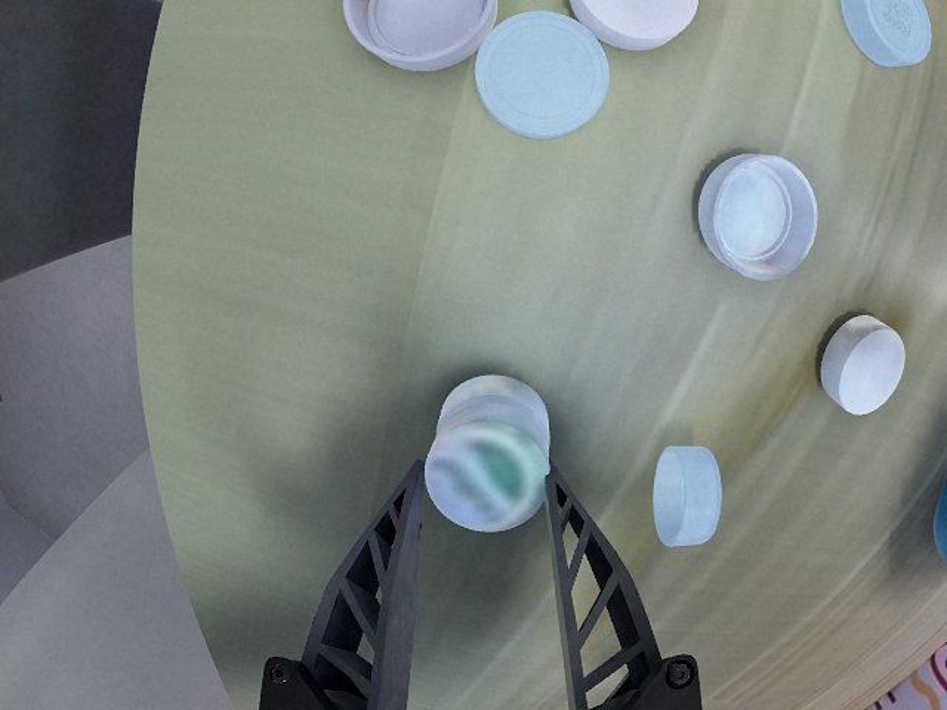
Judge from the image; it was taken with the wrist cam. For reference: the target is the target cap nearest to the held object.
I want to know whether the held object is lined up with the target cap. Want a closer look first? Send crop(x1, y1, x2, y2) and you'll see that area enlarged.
crop(400, 350, 590, 540)
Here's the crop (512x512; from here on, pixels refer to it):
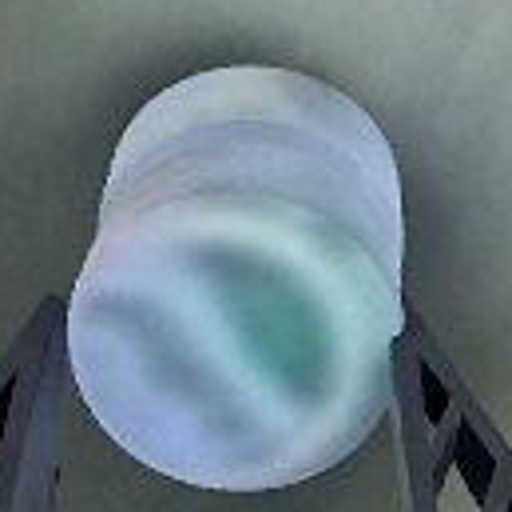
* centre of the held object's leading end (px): [244, 288]
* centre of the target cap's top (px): [248, 256]
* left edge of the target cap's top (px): [95, 240]
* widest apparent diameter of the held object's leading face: 309 px
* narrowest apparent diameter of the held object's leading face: 281 px
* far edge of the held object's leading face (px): [230, 422]
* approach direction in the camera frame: [0.09, -0.40, 0.91]
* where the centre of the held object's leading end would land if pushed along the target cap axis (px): [247, 253]
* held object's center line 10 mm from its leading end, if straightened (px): [238, 348]

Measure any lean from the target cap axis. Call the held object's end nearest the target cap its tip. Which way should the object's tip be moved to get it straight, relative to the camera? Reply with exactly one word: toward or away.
toward

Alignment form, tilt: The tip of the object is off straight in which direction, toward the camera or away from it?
The tip is off straight by 12.2° away from the camera.

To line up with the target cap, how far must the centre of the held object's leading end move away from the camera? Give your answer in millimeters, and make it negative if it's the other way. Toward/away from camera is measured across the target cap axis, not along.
0.3

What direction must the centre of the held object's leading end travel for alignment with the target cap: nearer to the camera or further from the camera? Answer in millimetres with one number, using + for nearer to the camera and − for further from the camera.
-0.3

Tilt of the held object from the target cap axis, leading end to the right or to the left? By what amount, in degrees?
1.7° right
